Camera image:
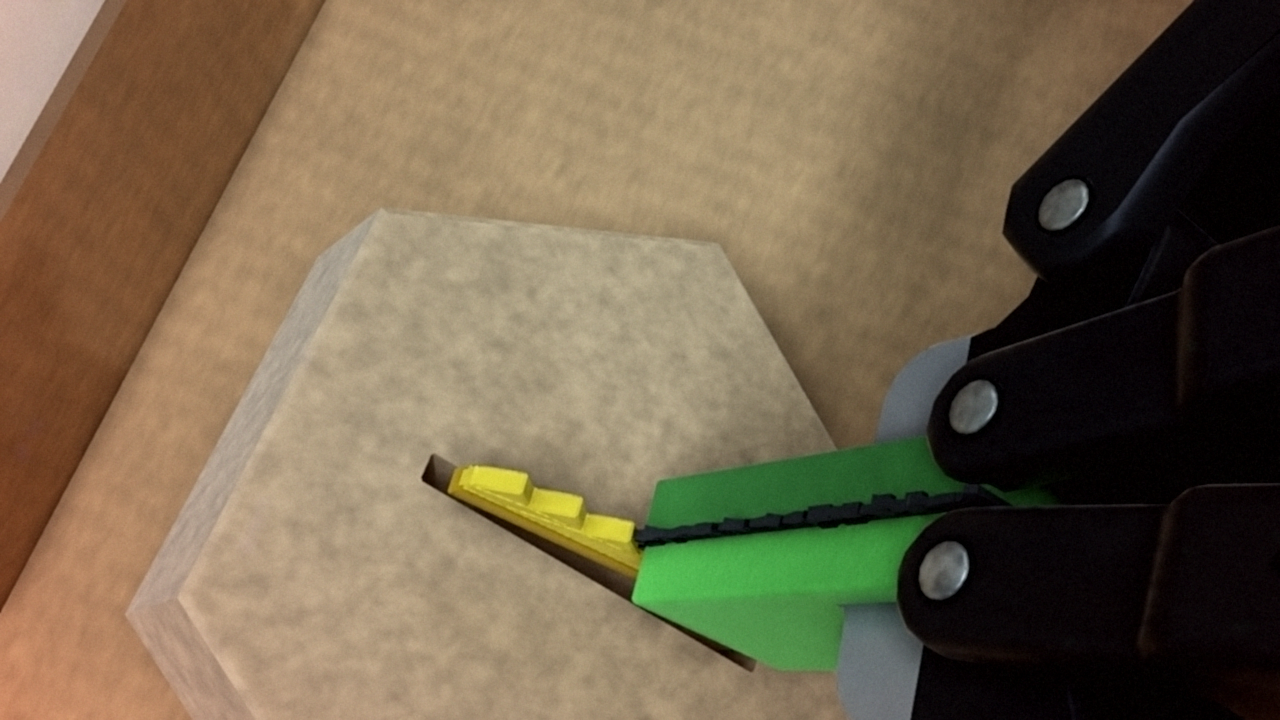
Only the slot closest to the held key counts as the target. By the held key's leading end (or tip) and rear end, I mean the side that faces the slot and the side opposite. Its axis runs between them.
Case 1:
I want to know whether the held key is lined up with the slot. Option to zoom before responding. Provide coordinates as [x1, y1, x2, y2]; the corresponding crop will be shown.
[370, 40, 1050, 720]
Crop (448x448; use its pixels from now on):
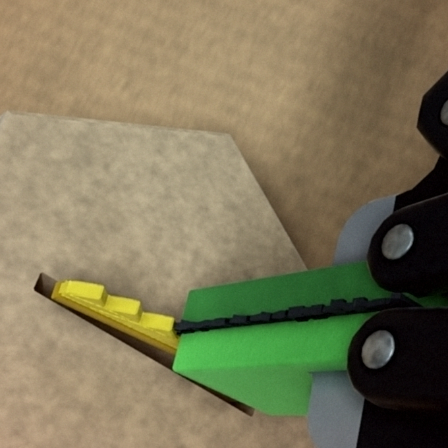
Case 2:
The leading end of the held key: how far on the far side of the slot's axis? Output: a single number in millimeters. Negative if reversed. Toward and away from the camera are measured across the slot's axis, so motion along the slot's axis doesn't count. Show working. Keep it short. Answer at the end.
Leading end at x=171, y=345, slot at x=152, y=348
Gap along the axis ≈ 6.7 mm
Pushed straight in, it lands at x=150, y=350
Its miss has a component of 2.0 px nearer to the camera
Scale that way ≈ 4.63 px/mm
Offset = 2.0 / 4.63 = 0.4 mm
Answer: -0.4
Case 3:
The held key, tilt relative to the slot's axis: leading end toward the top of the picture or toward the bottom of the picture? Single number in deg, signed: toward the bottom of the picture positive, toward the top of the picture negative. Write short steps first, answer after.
Leading end at x=171, y=345
10 mm back along its center line: x=207, y=342
If it were straight, that would be at x=205, y=338
The difference has a component of 3.6 px toward the bottom of the picture
At about 6.11 px/mm, that's 3.6 / 6.11 = 0.6 mm
Its rear end leans asin(0.6 / 10) = 3° that way, so its leading end points toward the top of the picture
Answer: -3
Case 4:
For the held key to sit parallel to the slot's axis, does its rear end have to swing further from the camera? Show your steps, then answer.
If it were straight, the held key would be seen about 35° from end-on
It's seen about 37° from end-on
Its rear end leans 37 - 35 = 2° further from the camera, so its leading end points nearer to the camera
Answer: no
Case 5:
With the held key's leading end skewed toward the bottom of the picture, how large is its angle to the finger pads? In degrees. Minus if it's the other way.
0
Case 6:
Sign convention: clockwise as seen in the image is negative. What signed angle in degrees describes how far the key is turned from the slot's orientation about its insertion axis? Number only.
6
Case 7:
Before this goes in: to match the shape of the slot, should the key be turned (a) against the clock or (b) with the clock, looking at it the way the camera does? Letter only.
b
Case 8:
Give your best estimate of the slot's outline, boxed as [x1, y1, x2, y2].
[32, 271, 257, 417]
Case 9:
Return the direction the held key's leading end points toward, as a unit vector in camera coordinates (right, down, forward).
[-0.60, 0.18, 0.78]
